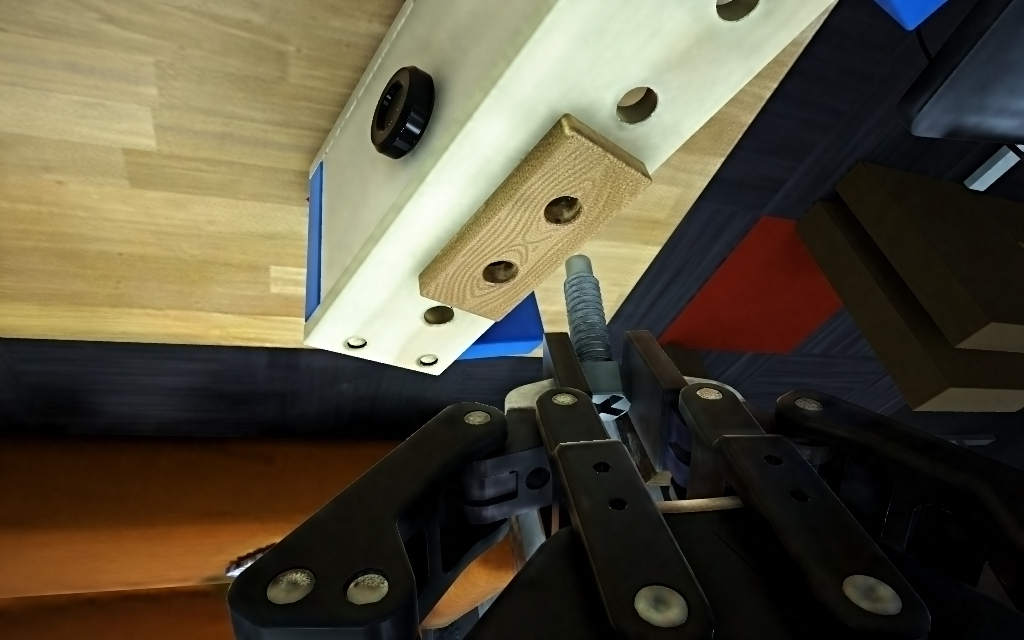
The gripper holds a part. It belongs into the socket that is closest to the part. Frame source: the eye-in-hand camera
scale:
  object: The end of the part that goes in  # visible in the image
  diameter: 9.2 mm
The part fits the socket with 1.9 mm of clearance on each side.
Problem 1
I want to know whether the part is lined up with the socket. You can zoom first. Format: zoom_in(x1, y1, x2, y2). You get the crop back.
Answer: zoom_in(470, 160, 680, 370)
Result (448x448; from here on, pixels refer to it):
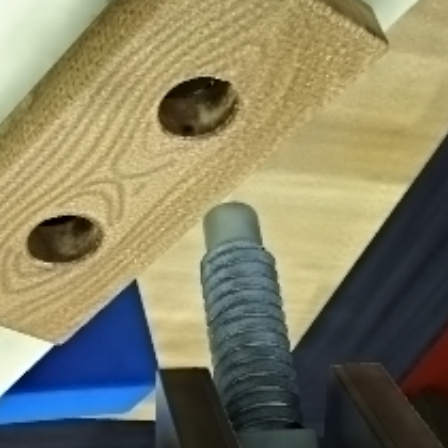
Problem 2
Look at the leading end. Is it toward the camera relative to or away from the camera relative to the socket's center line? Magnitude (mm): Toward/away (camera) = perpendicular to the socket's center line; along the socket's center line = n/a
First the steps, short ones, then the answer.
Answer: Leading end at (229, 218), socket at (197, 109)
Gap along the axis ≈ 25.7 mm
Pushed straight in, it lands at (192, 102)
Its miss has a component of 8.4 px toward the camera
Scale that way ≈ 4.34 px/mm
Offset = 8.4 / 4.34 = 1.9 mm
Final answer: Toward, 1.9 mm
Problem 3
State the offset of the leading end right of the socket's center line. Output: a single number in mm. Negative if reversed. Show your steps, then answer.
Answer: Leading end at (229, 218), socket at (197, 109)
Gap along the axis ≈ 25.7 mm
Pushed straight in, it lands at (192, 102)
Its miss has a component of 3.1 px left
Scale that way ≈ 6.16 px/mm
Offset = 3.1 / 6.16 = 0.5 mm
Final answer: -0.5
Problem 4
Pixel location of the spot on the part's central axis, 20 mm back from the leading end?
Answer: (246, 325)
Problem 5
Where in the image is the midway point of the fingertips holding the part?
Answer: (265, 437)
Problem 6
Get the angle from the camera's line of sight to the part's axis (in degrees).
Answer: 50°
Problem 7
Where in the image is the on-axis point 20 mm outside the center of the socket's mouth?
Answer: (226, 197)
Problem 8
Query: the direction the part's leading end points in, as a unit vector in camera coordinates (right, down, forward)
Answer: [-0.06, -0.82, 0.57]
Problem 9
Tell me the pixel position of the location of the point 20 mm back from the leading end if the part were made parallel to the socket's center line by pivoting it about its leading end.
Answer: (263, 321)
